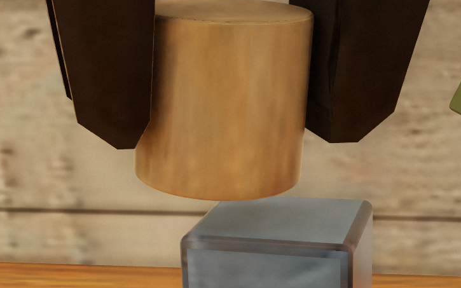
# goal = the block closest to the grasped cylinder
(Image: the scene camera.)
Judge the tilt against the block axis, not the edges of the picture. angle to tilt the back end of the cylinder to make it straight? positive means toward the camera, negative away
-3°

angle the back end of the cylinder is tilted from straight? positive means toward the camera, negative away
+3°

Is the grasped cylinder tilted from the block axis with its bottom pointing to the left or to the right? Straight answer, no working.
left

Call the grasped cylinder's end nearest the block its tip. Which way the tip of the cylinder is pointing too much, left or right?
It points too much to the left.

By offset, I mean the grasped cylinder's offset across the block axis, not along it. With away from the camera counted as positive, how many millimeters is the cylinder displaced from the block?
-4.9 mm

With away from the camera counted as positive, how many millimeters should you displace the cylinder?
4.9 mm

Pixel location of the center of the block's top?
(280, 216)

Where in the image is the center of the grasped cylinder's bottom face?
(216, 173)

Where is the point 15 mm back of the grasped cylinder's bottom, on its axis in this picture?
(220, 90)

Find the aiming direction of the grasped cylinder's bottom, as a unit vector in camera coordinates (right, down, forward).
[-0.03, 0.93, 0.36]

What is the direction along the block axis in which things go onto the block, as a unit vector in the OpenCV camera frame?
[0.06, 0.95, 0.29]

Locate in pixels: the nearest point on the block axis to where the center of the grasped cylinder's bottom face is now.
(279, 164)

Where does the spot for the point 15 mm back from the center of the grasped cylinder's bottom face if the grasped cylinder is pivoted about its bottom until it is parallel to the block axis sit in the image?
(213, 89)

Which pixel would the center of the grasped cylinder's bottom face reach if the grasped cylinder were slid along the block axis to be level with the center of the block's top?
(218, 226)
